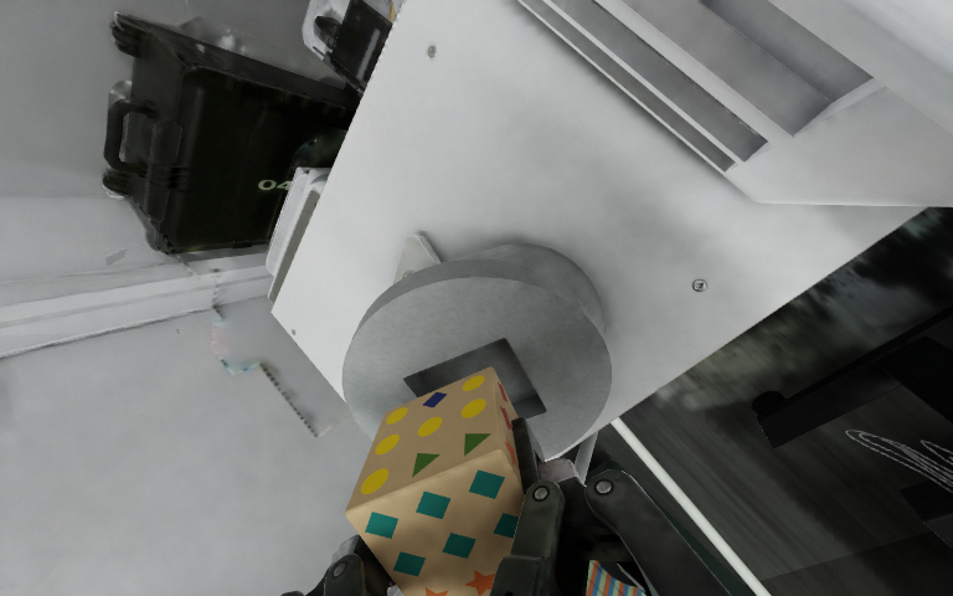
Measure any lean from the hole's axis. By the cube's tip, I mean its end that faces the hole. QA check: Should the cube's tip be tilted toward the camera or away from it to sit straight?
The tip should be tilted 15° toward the camera.

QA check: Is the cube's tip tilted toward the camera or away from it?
The tip is tilted 15° away from the camera.

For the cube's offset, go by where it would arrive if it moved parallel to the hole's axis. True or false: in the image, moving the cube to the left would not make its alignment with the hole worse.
False

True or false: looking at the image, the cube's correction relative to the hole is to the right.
True
